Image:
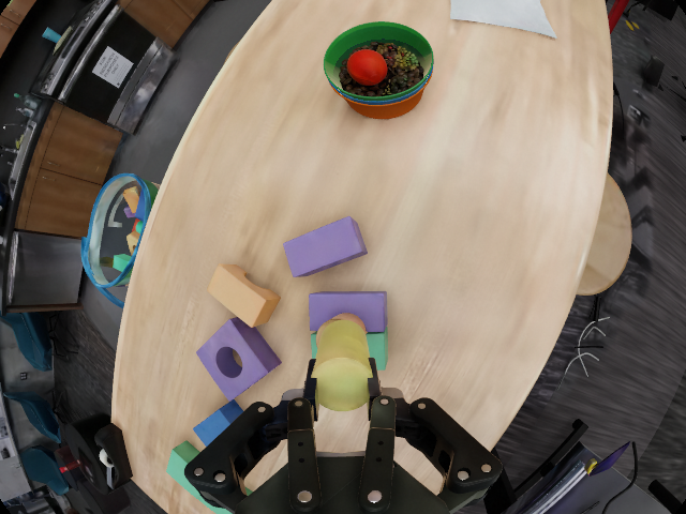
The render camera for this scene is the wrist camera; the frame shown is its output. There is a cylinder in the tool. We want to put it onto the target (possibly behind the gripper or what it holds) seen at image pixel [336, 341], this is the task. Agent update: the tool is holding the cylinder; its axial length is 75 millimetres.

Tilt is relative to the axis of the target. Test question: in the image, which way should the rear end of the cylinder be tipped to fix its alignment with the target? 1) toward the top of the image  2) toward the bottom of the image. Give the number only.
1
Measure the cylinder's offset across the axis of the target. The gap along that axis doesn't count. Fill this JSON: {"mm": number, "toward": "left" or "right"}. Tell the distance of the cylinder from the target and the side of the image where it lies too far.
{"mm": 7.5, "toward": "right"}
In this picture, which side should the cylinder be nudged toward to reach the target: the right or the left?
It should be nudged toward the left.
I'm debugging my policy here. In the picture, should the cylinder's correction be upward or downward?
Downward
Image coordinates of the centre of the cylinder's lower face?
(343,341)
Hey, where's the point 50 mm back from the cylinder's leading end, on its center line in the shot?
(342,368)
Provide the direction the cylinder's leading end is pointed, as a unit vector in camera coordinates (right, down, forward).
[0.01, -0.09, 1.00]
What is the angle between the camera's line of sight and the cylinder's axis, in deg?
22°
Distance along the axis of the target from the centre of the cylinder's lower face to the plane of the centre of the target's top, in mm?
Hard to tell from this far: roughly 0 to 22 mm. A closer look would settle it.
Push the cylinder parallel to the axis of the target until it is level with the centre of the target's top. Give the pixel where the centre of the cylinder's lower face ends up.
(345,339)
